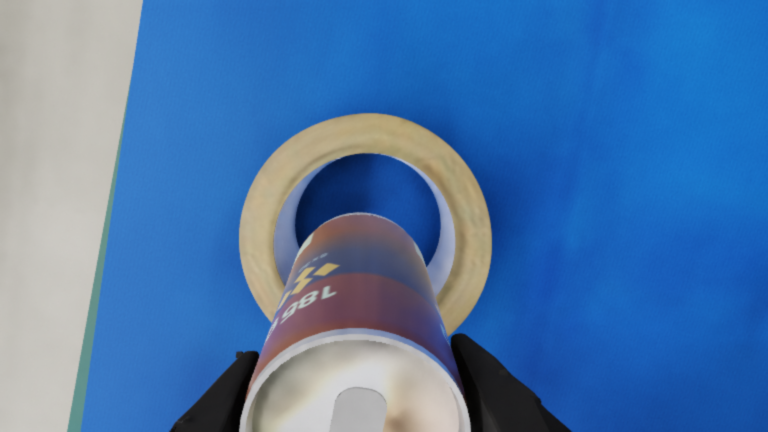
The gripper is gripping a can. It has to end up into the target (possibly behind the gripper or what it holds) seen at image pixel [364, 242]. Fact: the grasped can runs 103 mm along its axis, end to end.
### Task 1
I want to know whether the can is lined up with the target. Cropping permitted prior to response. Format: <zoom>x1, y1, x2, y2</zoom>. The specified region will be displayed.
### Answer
<zoom>170, 2, 600, 432</zoom>
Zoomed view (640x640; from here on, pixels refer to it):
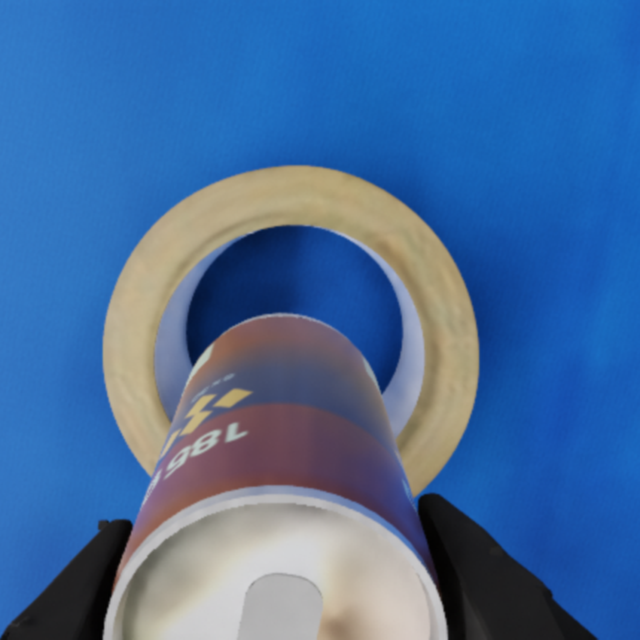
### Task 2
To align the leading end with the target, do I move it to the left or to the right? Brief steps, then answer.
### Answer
Leading end at (283, 402), target at (289, 358)
Gap along the axis ≈ 11.5 mm
Pushed straight in, it lands at (284, 393)
Its miss has a component of 4.7 px to the left
Scale that way ≈ 3.52 px/mm
Offset = 4.7 / 3.52 = 1.3 mm
Answer: right
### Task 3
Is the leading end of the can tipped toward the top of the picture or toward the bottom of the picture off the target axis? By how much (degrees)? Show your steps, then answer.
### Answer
Leading end at (283, 402)
50 mm back along its center line: (280, 487)
If it were straight, that would be at (273, 455)
The difference has a component of 32.9 px toward the bottom of the picture
At about 4.61 px/mm, that's 32.9 / 4.61 = 7.1 mm
Its tail end leans asin(7.1 / 50) = 8° that way, so its leading end points toward the top of the picture
Answer: up, 8 degrees
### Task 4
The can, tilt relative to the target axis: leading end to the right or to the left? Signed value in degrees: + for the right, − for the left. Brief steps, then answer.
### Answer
Leading end at (283, 402)
50 mm back along its center line: (280, 487)
If it were straight, that would be at (273, 455)
The difference has a component of 6.6 px to the right
At about 4.75 px/mm, that's 6.6 / 4.75 = 1.4 mm
Its tail end leans asin(1.4 / 50) = 2° that way, so its leading end points to the left
Answer: -2
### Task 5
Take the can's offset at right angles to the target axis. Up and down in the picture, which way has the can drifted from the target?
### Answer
Down
